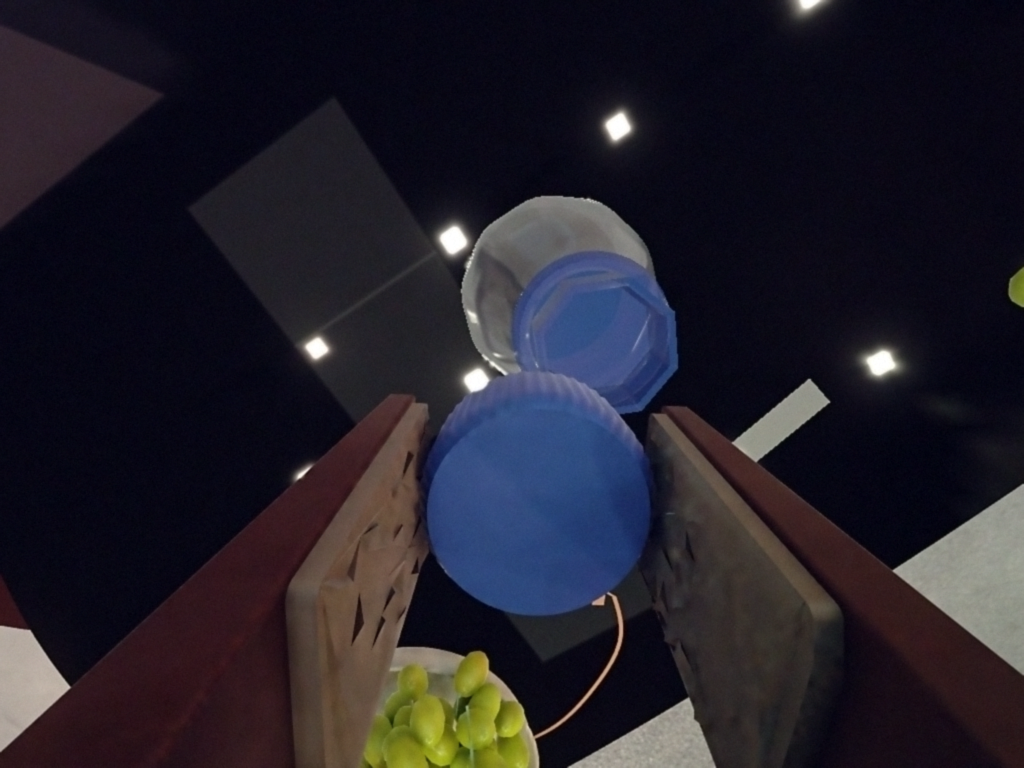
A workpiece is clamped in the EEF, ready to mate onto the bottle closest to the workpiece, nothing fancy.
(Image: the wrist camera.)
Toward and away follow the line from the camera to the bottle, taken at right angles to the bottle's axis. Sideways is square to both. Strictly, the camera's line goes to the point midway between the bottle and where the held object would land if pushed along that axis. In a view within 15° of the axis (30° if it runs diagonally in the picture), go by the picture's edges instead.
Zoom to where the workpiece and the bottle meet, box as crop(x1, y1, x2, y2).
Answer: crop(280, 120, 840, 680)
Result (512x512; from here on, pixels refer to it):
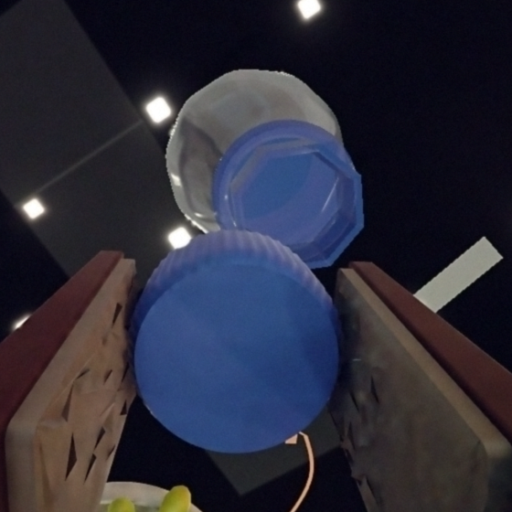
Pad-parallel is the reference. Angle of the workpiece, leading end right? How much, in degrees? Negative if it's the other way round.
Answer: 0
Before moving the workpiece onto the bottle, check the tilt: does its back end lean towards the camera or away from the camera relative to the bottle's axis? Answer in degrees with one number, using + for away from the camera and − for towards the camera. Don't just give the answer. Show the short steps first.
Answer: If it were straight, the workpiece would be seen about 27° from end-on
It's seen about 22° from end-on
Its back end leans 27 - 22 = 5° towards the camera, so its leading end points away from the camera
Final answer: -5
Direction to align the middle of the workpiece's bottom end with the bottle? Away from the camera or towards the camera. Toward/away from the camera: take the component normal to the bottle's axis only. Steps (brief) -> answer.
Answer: Leading end at (231, 317), bottle at (299, 211)
Gap along the axis ≈ 11.9 mm
Pushed straight on, it lands at (227, 290)
Its miss has a component of 47.2 px away from the camera
Scale that way ≈ 5.0 px/mm
Offset = 47.2 / 5.0 = 9.4 mm
Final answer: towards
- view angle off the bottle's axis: 17°
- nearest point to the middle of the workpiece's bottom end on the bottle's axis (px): (314, 227)
